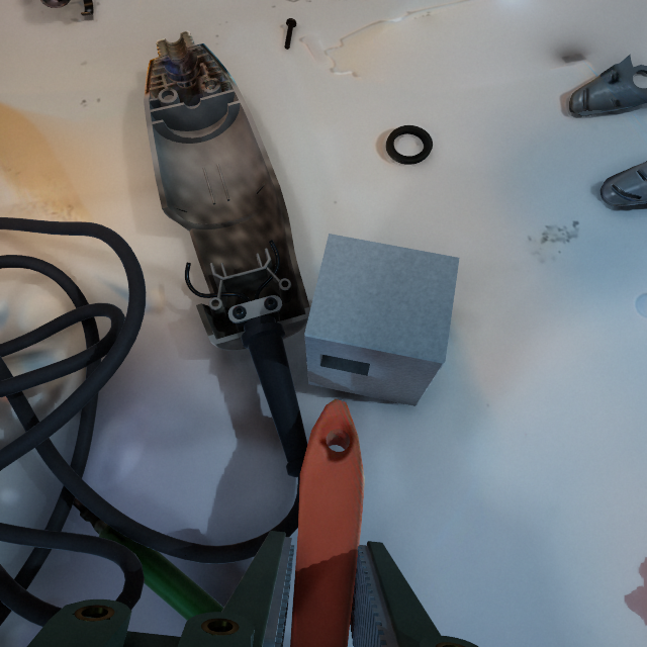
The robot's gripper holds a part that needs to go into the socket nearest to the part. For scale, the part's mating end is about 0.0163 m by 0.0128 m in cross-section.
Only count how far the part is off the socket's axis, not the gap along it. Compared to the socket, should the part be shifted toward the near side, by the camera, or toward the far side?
Toward the near side, 3.3 mm.
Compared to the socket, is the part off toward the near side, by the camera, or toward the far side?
Toward the far side, 3.3 mm.
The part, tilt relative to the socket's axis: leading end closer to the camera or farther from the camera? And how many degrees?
Farther, 15 degrees
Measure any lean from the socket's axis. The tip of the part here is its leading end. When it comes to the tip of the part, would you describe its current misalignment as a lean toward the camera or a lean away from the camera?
Away
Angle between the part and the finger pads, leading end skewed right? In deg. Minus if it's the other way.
2
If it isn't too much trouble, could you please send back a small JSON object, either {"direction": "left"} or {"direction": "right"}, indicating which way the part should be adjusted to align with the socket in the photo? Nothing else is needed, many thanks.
{"direction": "left"}
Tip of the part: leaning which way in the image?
Left
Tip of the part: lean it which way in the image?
Right
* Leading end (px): (337, 407)
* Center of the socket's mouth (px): (344, 365)
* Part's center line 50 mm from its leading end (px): (319, 557)
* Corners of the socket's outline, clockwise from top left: (319, 353), (370, 363), (367, 375), (320, 366)
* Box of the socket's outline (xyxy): [319, 353, 370, 375]
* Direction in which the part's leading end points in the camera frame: [0.12, -0.80, 0.59]
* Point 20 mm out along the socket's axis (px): (333, 420)
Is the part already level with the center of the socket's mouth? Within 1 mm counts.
No
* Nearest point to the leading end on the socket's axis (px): (336, 405)
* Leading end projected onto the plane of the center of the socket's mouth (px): (345, 368)
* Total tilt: 15 degrees
